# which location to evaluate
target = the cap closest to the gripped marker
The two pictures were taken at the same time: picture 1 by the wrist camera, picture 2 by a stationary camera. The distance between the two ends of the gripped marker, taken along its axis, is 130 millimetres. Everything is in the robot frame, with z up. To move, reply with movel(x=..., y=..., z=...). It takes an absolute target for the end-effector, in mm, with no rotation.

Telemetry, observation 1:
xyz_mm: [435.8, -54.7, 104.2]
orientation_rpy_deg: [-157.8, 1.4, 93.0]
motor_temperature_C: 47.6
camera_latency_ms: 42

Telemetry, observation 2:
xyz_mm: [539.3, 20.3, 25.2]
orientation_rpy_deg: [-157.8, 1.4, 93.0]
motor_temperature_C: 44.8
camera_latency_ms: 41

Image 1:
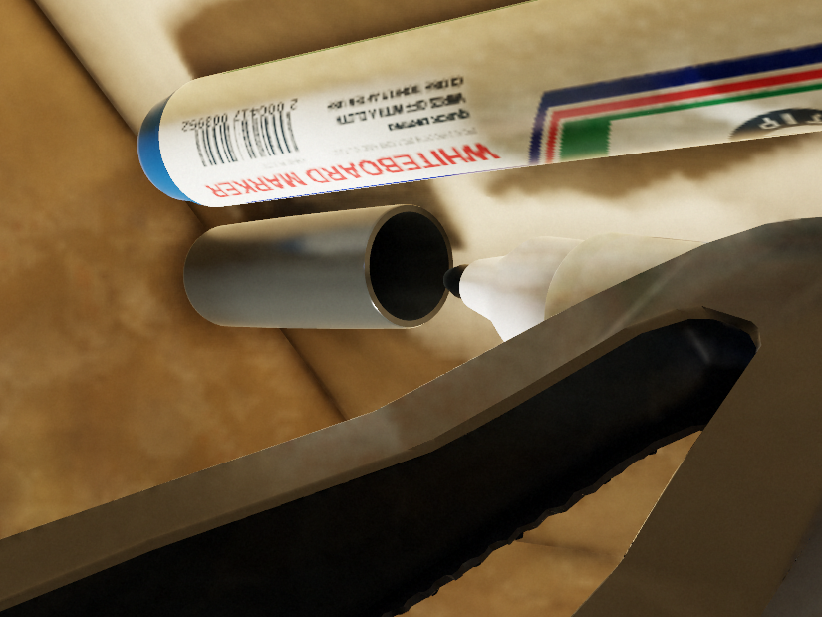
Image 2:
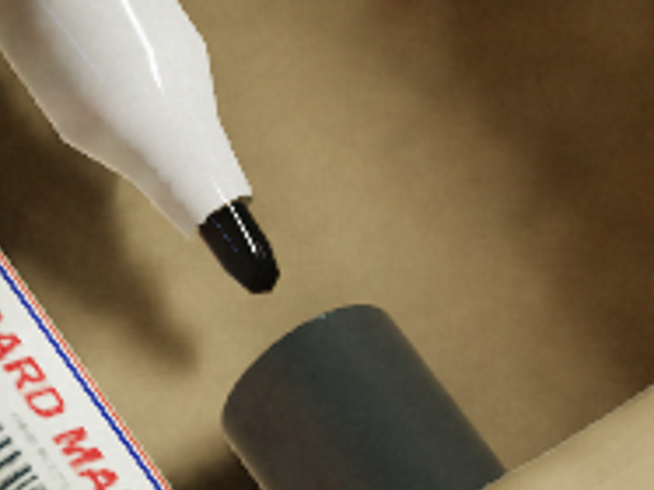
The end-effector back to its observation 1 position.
movel(x=435.8, y=-54.7, z=104.2)

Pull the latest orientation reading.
[-157.8, 1.4, 93.0]
